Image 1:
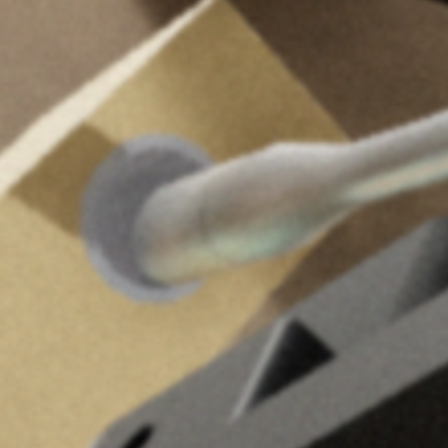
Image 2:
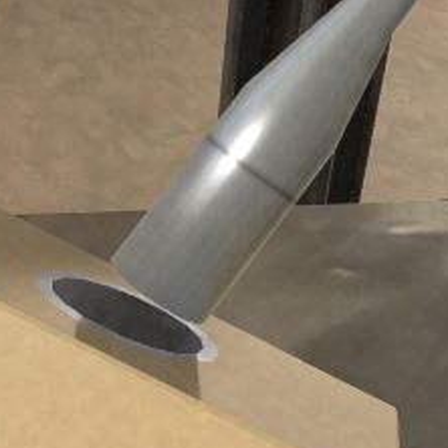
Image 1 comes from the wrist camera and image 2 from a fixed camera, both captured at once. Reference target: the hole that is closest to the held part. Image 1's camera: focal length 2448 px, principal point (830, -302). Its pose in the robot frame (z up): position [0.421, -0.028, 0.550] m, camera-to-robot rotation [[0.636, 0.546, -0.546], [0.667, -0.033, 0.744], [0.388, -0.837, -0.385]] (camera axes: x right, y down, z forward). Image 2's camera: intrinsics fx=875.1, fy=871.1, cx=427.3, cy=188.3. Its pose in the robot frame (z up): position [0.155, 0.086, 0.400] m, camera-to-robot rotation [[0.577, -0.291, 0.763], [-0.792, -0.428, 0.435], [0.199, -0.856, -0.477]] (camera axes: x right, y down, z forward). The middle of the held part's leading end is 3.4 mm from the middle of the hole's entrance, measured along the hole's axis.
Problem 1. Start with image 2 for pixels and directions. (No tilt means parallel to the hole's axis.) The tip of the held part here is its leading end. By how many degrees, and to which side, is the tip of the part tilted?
8.0° to the left
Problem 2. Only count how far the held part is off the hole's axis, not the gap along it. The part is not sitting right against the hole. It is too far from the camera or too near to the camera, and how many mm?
Too far from the camera, by 3.0 mm.
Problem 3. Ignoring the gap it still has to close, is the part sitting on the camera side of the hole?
No
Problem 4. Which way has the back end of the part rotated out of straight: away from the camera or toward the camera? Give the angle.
Away from the camera, 3.1°
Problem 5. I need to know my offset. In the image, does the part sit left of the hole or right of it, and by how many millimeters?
Right of it, 1.8 mm
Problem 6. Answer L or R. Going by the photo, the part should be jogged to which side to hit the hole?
L
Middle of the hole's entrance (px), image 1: (158, 216)
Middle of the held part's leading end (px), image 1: (179, 232)
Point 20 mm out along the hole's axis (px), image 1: (231, 170)
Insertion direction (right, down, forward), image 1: [-0.66, 0.44, 0.61]
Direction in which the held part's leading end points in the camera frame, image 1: [-0.65, 0.32, 0.70]
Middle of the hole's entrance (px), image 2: (129, 315)
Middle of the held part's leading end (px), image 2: (157, 293)
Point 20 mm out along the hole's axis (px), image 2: (199, 182)
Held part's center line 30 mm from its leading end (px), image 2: (286, 114)
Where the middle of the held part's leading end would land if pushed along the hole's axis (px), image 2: (145, 315)
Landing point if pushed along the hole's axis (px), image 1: (167, 240)
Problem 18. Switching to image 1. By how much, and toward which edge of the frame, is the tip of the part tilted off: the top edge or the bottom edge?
5.8° toward the top edge
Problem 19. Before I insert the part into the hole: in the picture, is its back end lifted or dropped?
Dropped
